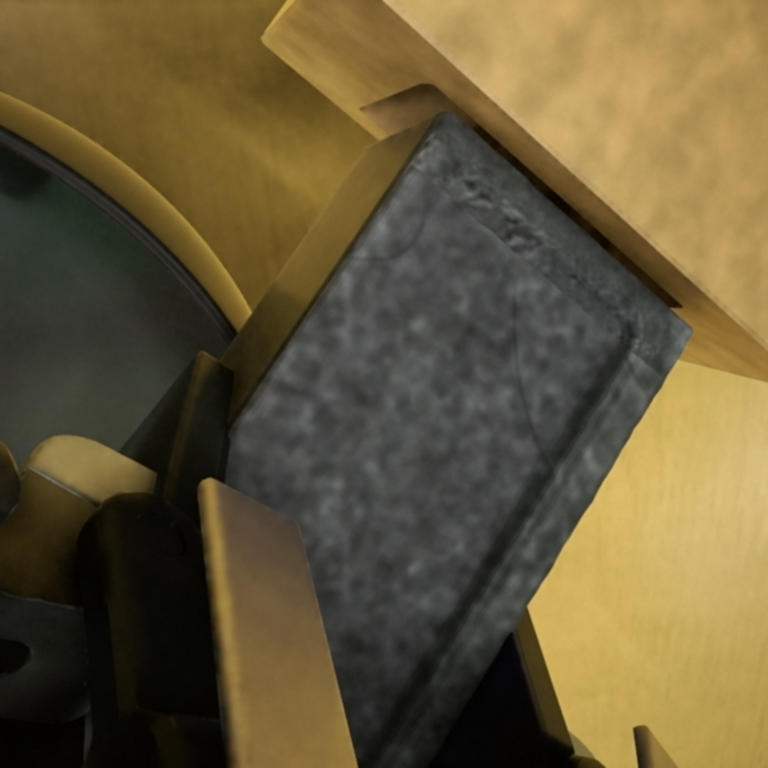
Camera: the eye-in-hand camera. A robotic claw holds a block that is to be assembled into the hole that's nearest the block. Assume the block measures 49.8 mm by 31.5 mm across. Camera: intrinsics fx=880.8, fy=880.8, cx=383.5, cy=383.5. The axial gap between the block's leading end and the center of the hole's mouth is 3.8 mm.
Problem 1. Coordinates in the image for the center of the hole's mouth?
(515, 204)
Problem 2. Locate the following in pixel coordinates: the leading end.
(527, 232)
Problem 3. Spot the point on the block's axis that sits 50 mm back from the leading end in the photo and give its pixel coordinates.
(346, 511)
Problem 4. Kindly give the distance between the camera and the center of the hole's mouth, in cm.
14.3 cm
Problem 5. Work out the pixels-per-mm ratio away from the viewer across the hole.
1.8
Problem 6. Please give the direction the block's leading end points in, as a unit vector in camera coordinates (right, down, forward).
[0.54, -0.83, 0.13]
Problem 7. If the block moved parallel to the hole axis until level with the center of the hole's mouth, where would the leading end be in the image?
(541, 212)
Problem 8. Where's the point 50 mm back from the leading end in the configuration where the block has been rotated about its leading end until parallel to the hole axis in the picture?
(338, 503)
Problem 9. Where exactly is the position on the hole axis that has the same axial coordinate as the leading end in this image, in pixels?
(501, 224)
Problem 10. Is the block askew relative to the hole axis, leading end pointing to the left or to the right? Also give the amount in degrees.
Left, 2°
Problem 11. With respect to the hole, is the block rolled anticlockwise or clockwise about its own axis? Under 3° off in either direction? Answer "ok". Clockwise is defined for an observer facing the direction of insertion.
ok
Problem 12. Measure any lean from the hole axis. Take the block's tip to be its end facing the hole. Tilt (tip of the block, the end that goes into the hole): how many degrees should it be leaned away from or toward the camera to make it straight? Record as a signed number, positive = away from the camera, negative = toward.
-6°
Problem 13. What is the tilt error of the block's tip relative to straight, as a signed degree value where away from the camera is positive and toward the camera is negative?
+6°
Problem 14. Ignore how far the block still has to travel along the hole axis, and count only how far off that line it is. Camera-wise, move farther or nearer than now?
Farther
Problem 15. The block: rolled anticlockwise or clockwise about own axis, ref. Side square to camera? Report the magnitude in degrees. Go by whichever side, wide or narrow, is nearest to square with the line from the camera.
Clockwise, 23°
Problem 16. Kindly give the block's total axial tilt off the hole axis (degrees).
6°
